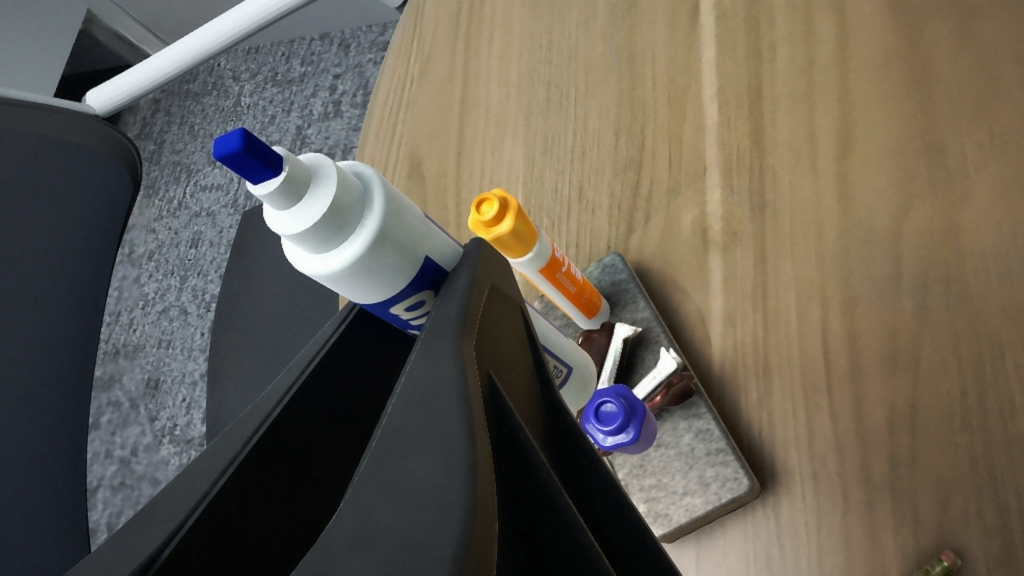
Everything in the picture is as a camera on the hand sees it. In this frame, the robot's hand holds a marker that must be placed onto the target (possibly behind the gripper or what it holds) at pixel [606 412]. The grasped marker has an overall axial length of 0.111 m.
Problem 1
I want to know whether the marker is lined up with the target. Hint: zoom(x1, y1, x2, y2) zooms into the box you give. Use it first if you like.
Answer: zoom(510, 320, 670, 480)
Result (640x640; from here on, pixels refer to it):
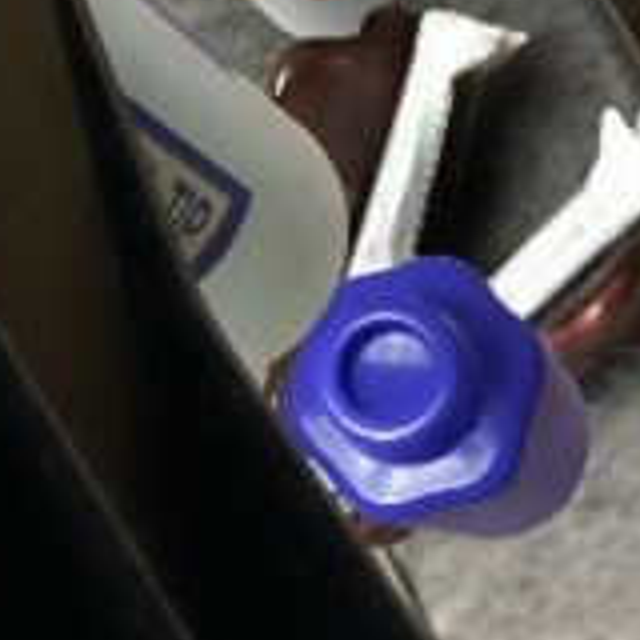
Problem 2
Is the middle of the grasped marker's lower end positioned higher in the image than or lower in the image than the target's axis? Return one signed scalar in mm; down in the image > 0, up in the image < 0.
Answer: -2
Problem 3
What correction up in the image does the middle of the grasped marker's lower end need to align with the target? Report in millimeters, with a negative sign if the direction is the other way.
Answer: -2
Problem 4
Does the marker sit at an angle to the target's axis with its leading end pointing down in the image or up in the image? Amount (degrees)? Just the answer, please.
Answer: 2 degrees down
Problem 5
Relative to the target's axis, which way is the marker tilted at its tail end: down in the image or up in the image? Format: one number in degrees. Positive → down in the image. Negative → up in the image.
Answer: -2
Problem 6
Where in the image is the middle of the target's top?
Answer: (384, 369)
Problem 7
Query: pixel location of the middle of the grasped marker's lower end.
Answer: (212, 240)
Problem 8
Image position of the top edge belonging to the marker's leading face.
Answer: (209, 102)
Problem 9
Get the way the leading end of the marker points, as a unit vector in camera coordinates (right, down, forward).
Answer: [0.41, 0.36, 0.84]
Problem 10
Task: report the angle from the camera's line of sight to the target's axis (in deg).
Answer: 20
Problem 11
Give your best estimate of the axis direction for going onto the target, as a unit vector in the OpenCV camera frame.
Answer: [0.40, 0.33, 0.85]
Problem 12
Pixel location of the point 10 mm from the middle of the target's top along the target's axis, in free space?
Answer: (341, 341)
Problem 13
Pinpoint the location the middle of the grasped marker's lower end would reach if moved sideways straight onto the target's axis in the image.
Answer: (231, 271)
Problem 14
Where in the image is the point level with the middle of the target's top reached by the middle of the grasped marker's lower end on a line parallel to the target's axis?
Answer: (367, 341)
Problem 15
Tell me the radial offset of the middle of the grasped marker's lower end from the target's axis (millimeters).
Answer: 2
